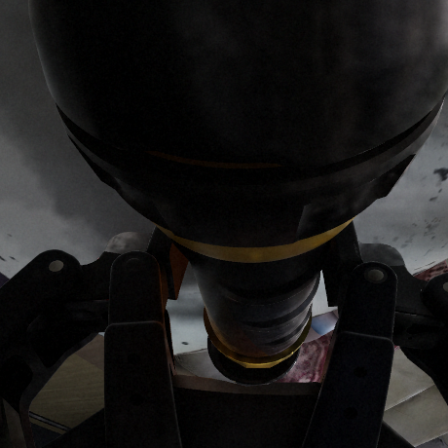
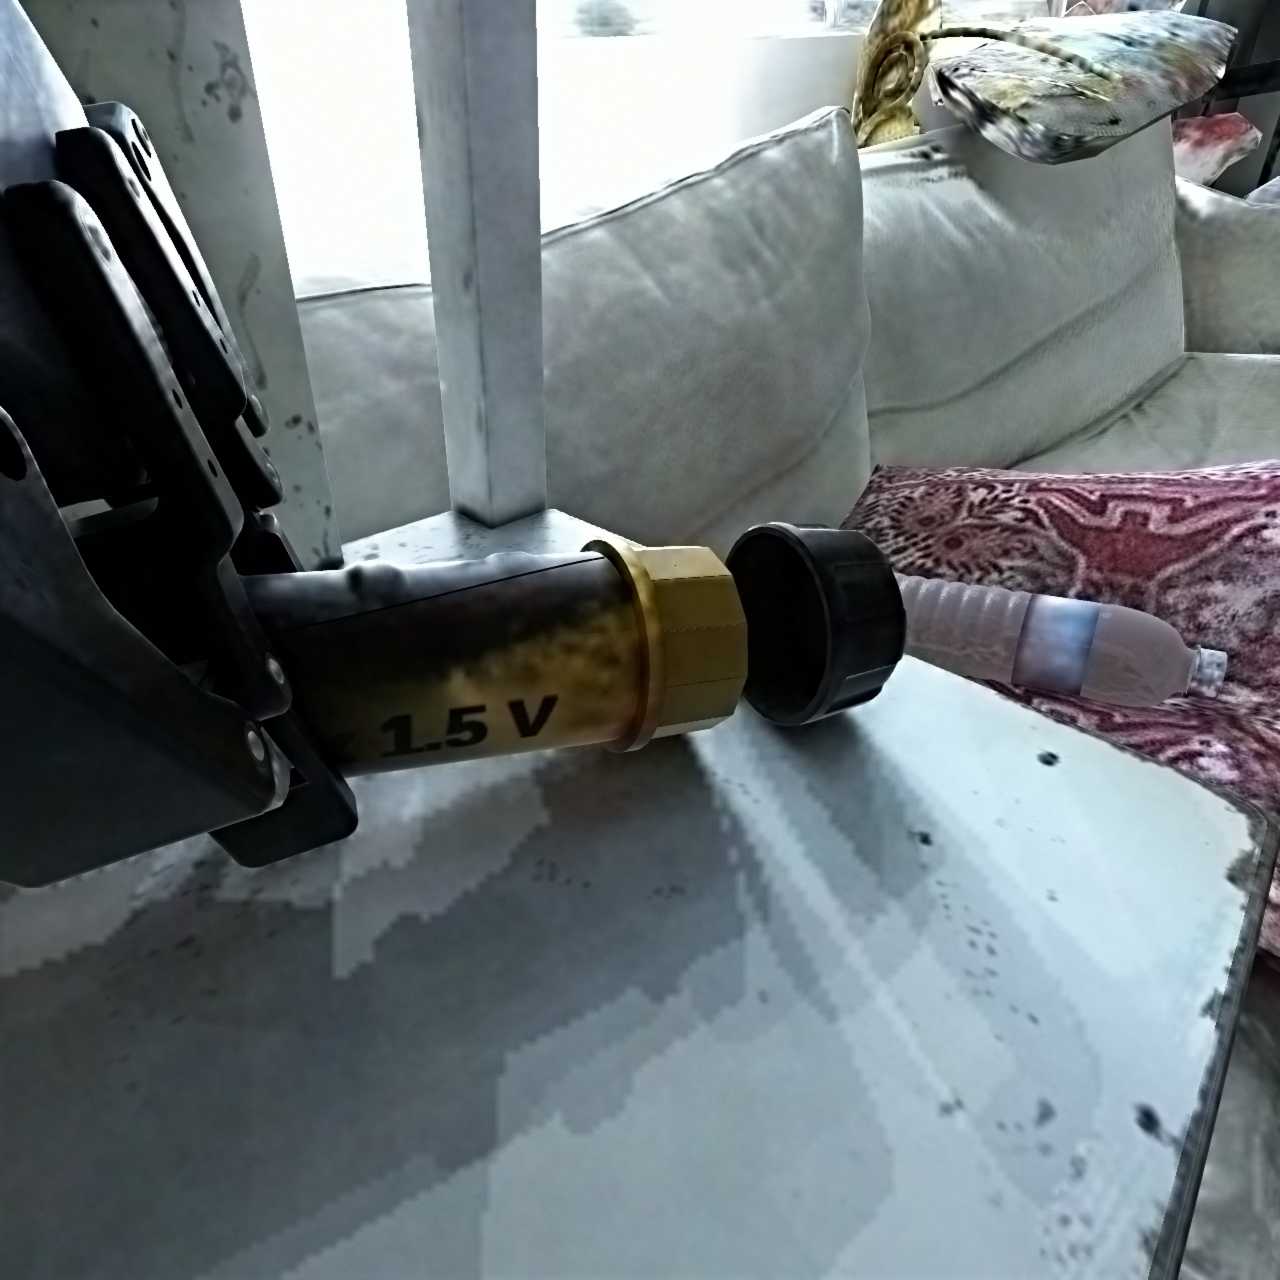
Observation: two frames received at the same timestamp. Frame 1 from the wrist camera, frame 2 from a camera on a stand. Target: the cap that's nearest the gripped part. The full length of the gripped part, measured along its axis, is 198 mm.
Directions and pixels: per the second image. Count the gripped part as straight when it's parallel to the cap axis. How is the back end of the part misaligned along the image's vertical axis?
Tilted up

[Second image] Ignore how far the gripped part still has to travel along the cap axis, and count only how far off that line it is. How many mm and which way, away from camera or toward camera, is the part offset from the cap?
3 mm away from the camera.

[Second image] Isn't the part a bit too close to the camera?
No

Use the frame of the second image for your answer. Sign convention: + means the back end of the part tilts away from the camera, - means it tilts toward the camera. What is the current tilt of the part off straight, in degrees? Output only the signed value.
-2

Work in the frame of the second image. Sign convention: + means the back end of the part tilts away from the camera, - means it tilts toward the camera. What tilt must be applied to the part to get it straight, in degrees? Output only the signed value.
+2

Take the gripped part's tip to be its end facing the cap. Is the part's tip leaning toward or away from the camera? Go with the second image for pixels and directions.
It's leaning away from the camera.
